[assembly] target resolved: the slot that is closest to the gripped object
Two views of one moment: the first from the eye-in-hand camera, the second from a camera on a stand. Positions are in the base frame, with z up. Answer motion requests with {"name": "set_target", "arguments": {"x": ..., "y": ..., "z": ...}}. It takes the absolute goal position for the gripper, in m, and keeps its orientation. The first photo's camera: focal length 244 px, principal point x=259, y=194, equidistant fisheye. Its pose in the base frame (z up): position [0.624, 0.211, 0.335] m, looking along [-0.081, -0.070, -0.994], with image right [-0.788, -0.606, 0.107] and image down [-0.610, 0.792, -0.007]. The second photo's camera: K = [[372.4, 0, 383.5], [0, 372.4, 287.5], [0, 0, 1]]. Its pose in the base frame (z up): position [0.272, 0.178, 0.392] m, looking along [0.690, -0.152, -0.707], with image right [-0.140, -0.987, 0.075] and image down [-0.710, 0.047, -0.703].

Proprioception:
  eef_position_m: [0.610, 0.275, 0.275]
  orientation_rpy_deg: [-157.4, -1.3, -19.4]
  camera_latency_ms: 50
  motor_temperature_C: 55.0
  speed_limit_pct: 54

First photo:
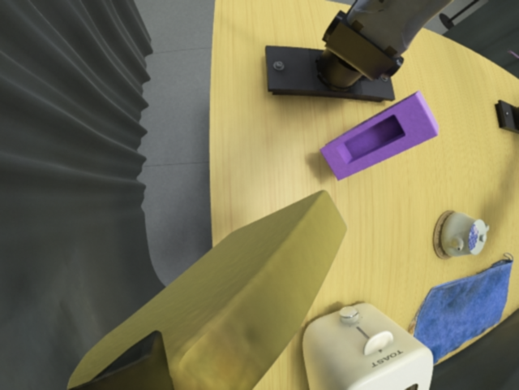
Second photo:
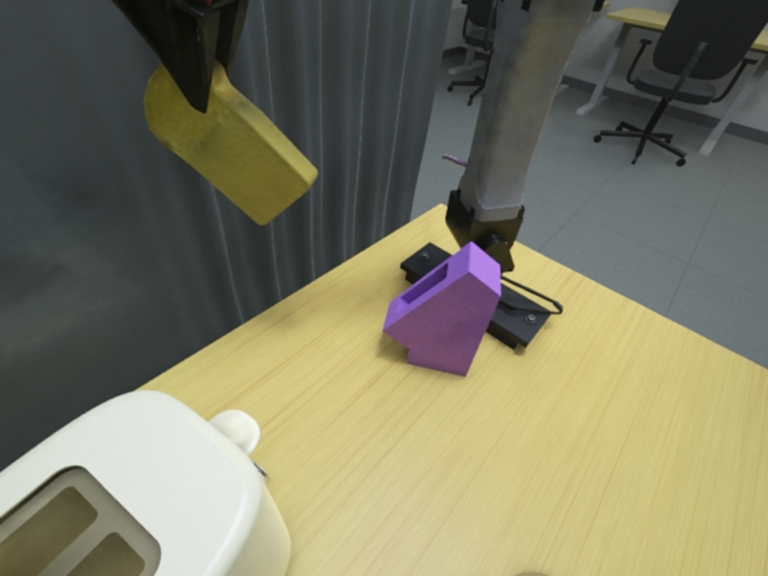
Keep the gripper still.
{"name": "set_target", "arguments": {"x": 0.610, "y": 0.275, "z": 0.275}}
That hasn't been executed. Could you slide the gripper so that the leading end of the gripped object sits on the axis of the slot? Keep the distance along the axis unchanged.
{"name": "set_target", "arguments": {"x": 0.613, "y": 0.271, "z": 0.279}}
